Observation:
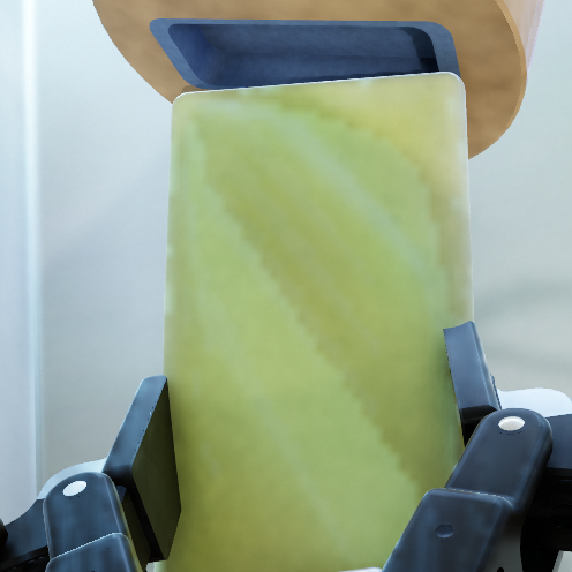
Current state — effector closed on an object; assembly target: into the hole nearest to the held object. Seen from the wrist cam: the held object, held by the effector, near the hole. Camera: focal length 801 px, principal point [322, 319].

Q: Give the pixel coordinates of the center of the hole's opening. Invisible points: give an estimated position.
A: [302, 59]
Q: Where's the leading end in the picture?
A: [319, 98]
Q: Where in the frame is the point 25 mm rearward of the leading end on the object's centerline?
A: [319, 198]
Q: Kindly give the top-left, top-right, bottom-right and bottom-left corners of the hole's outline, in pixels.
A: [161, 23], [428, 26], [445, 96], [201, 85]
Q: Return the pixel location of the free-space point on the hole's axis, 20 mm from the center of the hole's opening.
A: [279, 127]
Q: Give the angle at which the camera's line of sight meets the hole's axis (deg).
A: 55 degrees
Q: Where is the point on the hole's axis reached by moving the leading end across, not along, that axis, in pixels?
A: [289, 97]
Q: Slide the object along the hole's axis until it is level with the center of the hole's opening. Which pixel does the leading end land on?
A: [332, 59]
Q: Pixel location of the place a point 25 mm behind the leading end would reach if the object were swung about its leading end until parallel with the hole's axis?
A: [290, 189]
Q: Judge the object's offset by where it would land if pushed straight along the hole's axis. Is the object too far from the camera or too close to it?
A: Too close to the camera, by 4.2 mm.
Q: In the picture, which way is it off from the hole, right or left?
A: right
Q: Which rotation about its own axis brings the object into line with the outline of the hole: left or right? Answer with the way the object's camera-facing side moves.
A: left
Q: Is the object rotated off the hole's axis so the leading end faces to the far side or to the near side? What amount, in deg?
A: near side, 4 degrees
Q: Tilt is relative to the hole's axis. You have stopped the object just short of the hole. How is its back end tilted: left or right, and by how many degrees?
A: Right, 17°
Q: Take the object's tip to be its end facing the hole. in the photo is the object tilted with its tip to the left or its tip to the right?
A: left
